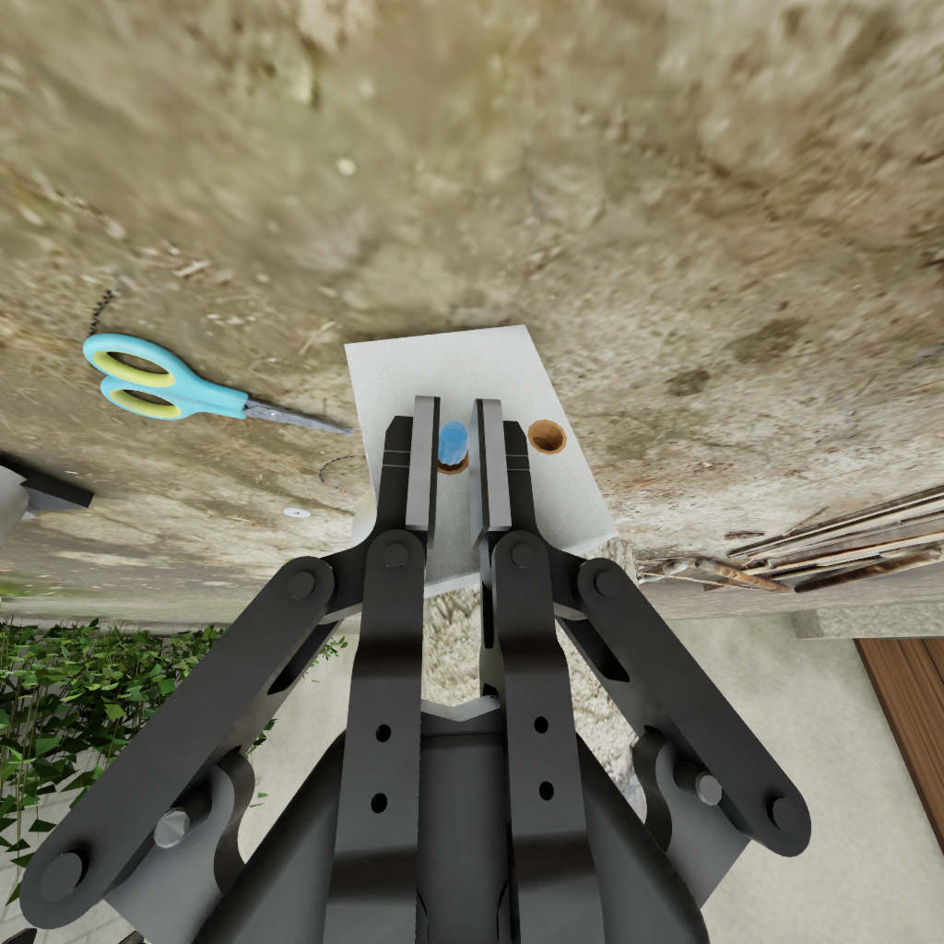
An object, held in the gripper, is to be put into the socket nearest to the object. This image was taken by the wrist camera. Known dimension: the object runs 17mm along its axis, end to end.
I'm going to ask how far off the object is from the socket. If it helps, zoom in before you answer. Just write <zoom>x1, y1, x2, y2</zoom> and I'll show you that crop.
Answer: <zoom>400, 390, 510, 500</zoom>
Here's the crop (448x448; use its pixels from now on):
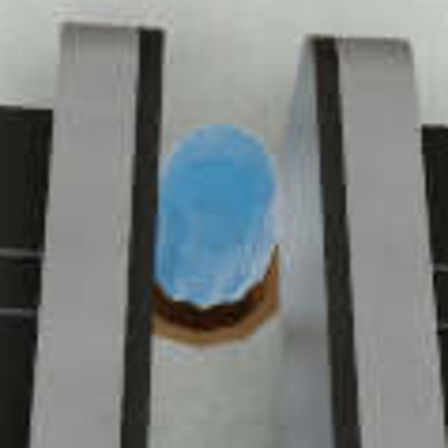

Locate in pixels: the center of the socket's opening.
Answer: (200, 267)

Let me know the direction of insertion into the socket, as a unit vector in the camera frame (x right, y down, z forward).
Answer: [-0.14, 0.43, 0.89]

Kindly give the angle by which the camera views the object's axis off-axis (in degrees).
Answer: 19°

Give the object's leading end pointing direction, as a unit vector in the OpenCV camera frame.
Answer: [-0.13, 0.26, 0.96]

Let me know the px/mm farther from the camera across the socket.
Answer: 10.3

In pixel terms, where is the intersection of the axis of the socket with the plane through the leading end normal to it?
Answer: (203, 250)

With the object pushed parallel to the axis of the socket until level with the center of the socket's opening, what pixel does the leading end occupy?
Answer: (201, 260)

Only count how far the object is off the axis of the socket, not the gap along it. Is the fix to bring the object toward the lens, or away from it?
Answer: Toward the lens, 0.6 mm.

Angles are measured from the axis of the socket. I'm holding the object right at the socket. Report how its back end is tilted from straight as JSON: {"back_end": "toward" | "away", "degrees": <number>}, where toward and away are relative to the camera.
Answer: {"back_end": "toward", "degrees": 10}
